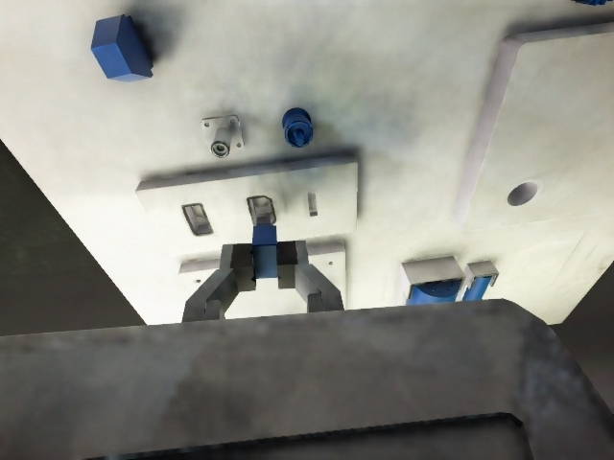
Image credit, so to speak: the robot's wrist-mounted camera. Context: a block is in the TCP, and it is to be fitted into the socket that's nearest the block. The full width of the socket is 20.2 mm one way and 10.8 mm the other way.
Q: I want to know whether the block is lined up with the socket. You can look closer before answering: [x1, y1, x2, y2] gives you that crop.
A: [180, 170, 320, 310]
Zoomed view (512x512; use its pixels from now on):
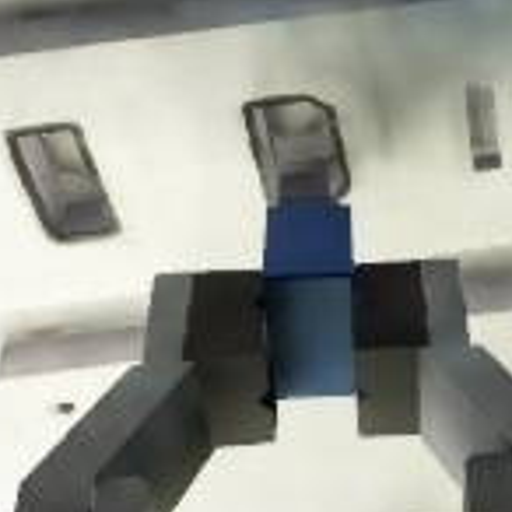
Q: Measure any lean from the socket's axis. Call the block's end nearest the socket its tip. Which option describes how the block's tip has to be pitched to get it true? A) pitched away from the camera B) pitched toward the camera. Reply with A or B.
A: B
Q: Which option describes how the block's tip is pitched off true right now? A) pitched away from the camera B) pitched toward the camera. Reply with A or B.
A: A
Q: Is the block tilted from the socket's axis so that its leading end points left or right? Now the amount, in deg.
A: 0 degrees
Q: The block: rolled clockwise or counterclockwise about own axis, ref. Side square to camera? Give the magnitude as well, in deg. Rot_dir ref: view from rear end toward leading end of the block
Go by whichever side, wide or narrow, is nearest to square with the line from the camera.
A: 3 degrees counterclockwise
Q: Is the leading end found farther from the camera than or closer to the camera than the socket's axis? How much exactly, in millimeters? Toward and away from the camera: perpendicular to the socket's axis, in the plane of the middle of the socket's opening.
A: 5 mm farther
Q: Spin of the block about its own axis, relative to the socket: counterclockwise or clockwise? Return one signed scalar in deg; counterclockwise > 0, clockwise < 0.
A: -7
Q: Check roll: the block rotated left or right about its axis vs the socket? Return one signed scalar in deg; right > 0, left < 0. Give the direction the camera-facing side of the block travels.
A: 7
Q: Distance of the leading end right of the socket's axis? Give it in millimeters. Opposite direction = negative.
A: 2
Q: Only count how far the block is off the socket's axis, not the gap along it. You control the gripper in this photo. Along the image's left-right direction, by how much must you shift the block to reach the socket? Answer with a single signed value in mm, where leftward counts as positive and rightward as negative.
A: +2 mm
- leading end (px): [313, 242]
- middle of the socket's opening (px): [299, 156]
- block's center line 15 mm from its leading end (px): [312, 302]
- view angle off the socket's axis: 38 degrees
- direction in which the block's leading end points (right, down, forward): [-0.11, -0.54, 0.83]
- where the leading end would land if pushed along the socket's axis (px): [312, 182]
